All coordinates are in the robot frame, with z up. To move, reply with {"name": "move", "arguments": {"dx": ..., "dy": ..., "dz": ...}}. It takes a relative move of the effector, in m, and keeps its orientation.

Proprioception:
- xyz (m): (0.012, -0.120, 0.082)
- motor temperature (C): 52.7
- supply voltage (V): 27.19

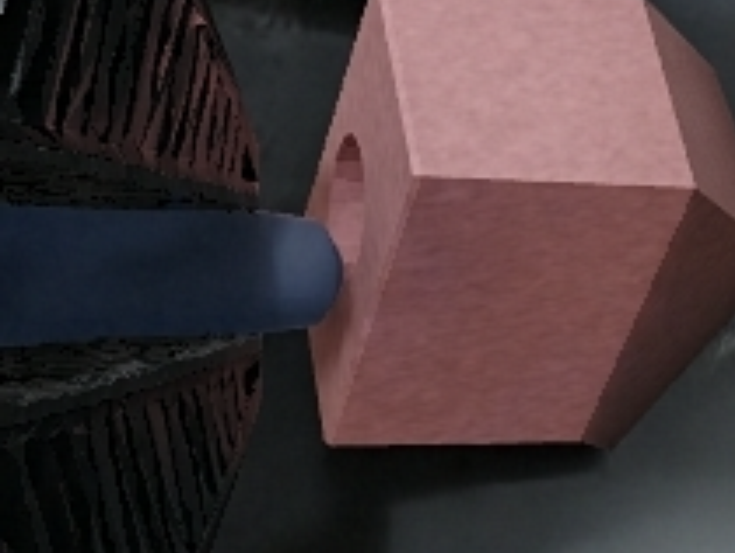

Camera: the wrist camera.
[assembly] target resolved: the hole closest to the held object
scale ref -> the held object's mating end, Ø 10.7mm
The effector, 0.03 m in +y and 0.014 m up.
{"name": "move", "arguments": {"dx": 0.000, "dy": 0.030, "dz": 0.014}}
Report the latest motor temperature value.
52.7 C
